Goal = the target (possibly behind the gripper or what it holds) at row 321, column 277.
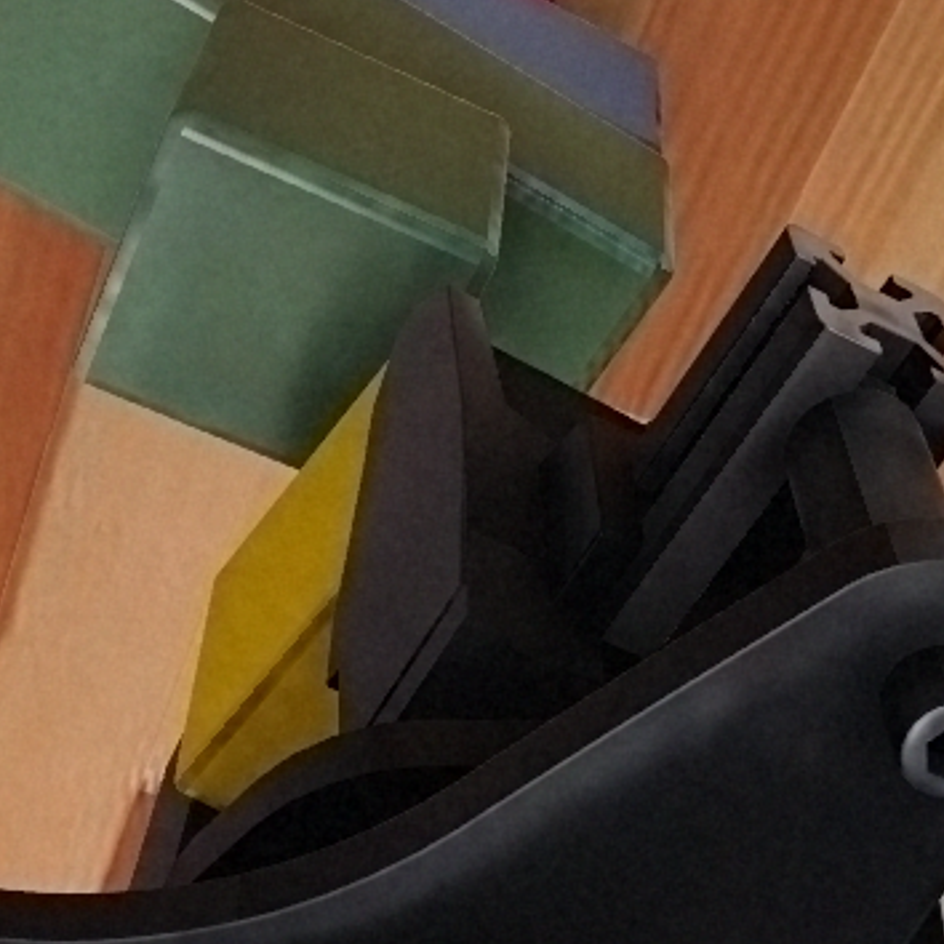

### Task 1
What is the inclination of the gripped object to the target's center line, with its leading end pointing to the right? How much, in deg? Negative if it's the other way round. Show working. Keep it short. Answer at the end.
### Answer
Leading end at [459, 545]
10 mm back along its center line: [457, 619]
If it were straight, that would be at [449, 620]
The difference has a component of 7.2 px to the right
At about 12.98 px/mm, that's 7.2 / 12.98 = 0.6 mm
Its rear end leans asin(0.6 / 10) = 3° that way, so its leading end points to the left
=> -3
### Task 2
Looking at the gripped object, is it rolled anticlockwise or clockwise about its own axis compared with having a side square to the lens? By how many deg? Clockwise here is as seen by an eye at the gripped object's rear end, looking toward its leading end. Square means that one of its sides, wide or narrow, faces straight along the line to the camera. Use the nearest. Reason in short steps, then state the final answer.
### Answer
Across its leading end, its midline runs from [307, 455] to [601, 630]
Square to the camera, that would run from [278, 540] to [639, 550]
So it's rolled about 34° clockwise
=> 34° clockwise
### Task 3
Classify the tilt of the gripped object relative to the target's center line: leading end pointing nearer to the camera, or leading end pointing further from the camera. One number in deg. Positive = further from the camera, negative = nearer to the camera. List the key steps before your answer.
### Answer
Leading end at [459, 545]
10 mm back along its center line: [457, 619]
If it were straight, that would be at [449, 620]
The difference has a component of 2.2 px nearer to the camera
At about 10.36 px/mm, that's 2.2 / 10.36 = 0.2 mm
Its rear end leans asin(0.2 / 10) = 1° that way, so its leading end points further from the camera
=> 1
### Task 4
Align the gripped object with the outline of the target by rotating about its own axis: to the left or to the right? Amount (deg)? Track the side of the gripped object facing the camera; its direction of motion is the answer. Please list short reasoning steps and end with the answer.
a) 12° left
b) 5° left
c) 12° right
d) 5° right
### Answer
Across its leading end, its midline runs from [307, 455] to [601, 630]
Matched to the target, that would run from [290, 482] to [620, 606]
So it's rolled about 12° to the right
=> a
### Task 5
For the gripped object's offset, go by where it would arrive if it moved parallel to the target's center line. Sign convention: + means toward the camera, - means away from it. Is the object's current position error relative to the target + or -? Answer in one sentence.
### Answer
The error is -.
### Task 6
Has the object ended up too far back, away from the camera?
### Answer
Yes
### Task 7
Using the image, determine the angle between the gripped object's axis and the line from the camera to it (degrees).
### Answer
35
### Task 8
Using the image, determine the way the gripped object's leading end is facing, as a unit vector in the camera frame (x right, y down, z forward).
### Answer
[0.00, -0.57, 0.82]
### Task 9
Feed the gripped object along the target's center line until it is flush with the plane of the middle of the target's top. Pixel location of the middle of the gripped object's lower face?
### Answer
[474, 425]
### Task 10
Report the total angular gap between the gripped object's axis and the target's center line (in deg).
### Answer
3
